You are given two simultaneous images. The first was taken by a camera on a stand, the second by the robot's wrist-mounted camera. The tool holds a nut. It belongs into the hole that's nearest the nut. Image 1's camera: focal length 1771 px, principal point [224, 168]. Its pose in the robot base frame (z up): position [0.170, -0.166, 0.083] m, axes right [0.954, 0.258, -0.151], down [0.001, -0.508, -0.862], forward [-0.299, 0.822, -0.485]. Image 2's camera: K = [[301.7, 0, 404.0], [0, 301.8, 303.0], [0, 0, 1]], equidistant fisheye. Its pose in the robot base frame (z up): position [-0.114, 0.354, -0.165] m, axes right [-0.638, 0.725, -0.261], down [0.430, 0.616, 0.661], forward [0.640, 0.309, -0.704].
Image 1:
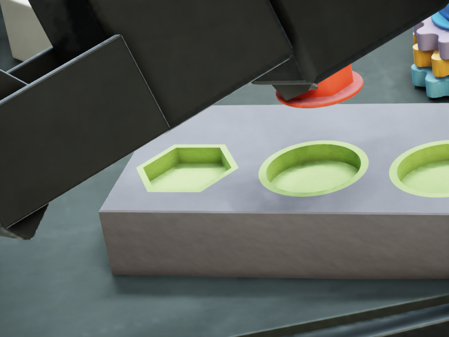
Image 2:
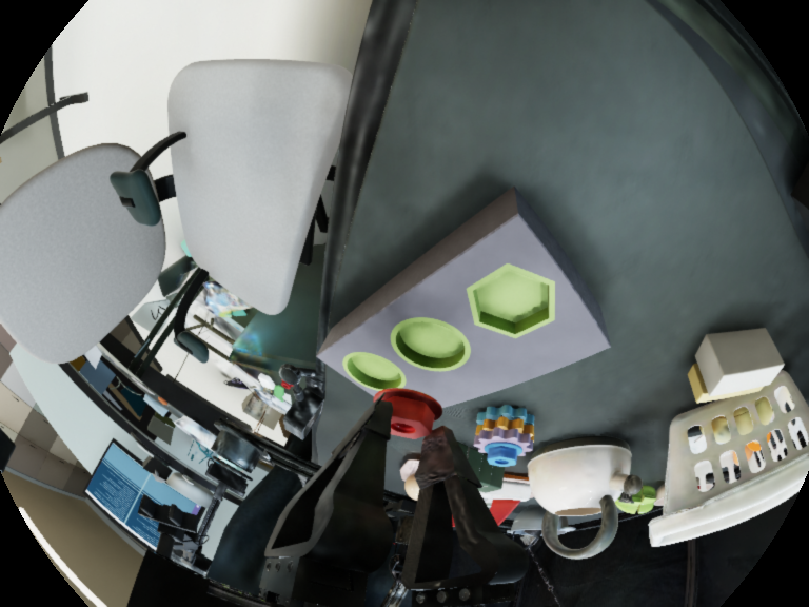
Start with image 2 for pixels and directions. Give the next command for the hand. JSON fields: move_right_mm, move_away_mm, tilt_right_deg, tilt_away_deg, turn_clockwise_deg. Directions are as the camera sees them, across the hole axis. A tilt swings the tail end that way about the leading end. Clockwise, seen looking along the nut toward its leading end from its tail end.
{"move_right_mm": 2.4, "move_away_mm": -6.5, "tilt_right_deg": -4, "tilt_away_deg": -1, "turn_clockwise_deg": 0}
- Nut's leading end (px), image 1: [319, 90]
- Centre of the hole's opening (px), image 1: [313, 167]
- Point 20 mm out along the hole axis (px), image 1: [306, 124]
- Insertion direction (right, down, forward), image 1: [0.15, 0.86, 0.48]
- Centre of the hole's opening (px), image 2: [429, 347]
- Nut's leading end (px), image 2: [408, 405]
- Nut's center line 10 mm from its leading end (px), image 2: [404, 423]
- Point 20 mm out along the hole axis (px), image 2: [421, 376]
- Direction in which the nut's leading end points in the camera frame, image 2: [0.20, -0.68, 0.70]
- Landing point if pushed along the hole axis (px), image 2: [423, 352]
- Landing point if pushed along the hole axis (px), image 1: [330, 165]
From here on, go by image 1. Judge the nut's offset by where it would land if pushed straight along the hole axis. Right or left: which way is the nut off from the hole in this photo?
It's off to the right.
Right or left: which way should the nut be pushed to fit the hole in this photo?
It should be pushed to the left.
